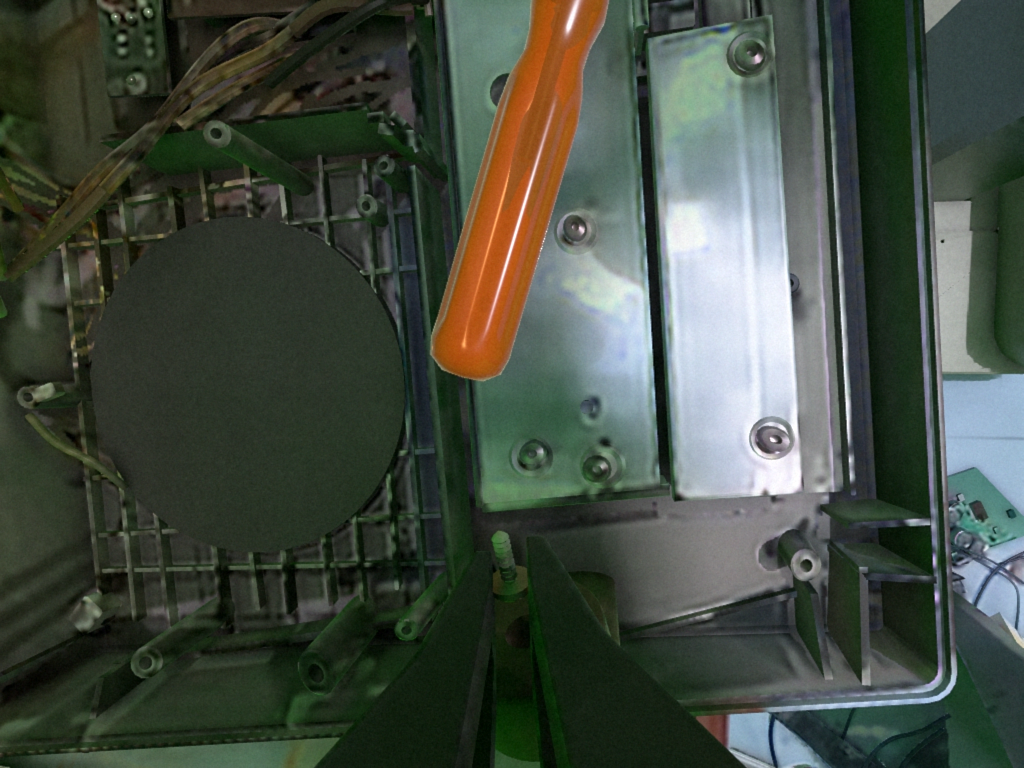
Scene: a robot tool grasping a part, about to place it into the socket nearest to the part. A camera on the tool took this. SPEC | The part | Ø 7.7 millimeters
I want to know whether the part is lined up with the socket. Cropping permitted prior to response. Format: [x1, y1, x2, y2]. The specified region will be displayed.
[370, 510, 620, 760]
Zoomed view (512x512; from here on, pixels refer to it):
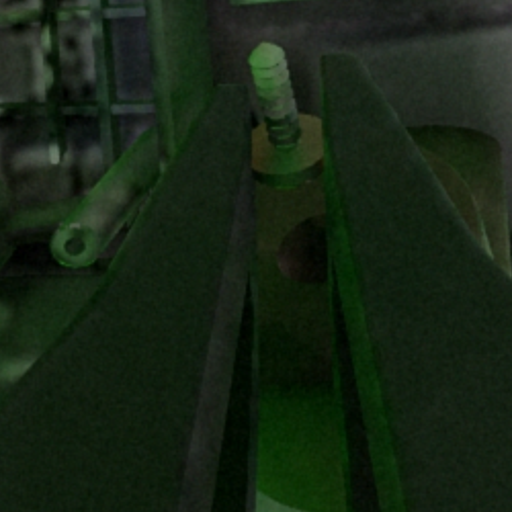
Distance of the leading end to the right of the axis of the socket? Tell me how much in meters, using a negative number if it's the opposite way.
+0.0001
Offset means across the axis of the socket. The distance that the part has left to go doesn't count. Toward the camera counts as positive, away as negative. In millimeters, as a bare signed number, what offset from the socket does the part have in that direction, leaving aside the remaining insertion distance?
4.0
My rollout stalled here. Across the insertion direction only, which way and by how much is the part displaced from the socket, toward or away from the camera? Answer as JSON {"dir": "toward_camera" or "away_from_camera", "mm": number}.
{"dir": "toward_camera", "mm": 4.0}
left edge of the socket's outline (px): x=277, y=264
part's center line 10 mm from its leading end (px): x=270, y=71
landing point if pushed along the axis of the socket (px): x=332, y=277
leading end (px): x=292, y=167
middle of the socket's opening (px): x=320, y=247
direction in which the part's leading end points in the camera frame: [0.19, 0.91, 0.36]
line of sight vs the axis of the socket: 47°
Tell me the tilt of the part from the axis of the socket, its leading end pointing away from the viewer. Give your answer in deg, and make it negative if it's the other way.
-1
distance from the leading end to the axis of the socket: 0.0040 m
